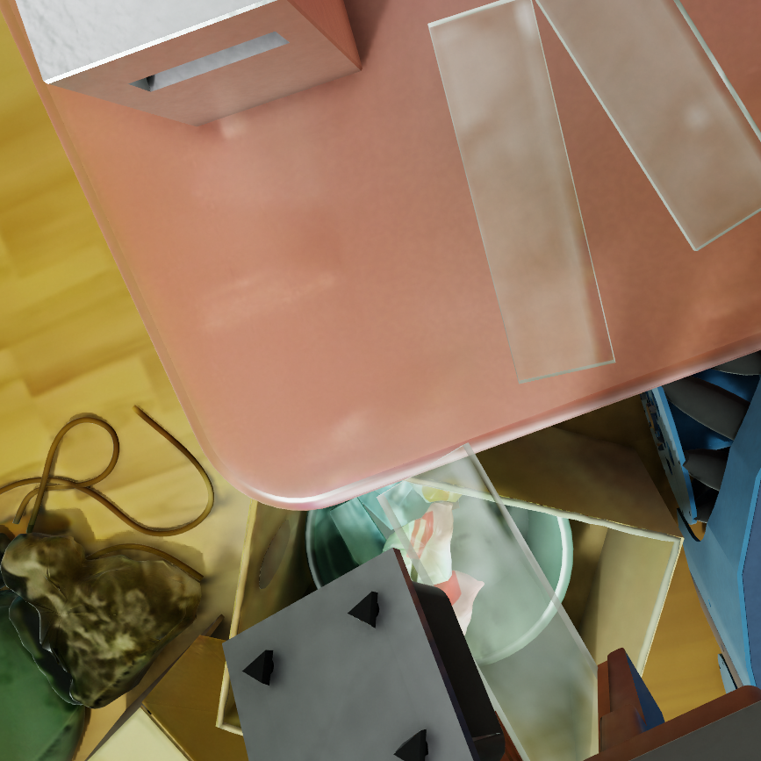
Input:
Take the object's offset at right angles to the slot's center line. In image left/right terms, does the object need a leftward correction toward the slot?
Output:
Yes

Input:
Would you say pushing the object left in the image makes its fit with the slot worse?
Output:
No

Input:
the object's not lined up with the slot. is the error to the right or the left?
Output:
to the right

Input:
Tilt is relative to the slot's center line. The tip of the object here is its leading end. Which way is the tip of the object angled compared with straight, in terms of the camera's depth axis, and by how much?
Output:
Away from the camera, 19°

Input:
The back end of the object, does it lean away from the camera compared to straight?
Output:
No

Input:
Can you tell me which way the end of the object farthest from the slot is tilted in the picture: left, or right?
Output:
Right

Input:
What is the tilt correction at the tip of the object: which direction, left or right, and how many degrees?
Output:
Right, 12°

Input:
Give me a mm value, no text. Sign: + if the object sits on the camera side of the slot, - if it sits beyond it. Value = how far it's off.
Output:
-9.2

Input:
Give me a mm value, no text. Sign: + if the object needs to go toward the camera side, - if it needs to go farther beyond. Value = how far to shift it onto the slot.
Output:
9.2

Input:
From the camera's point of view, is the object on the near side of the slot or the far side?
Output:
The far side.
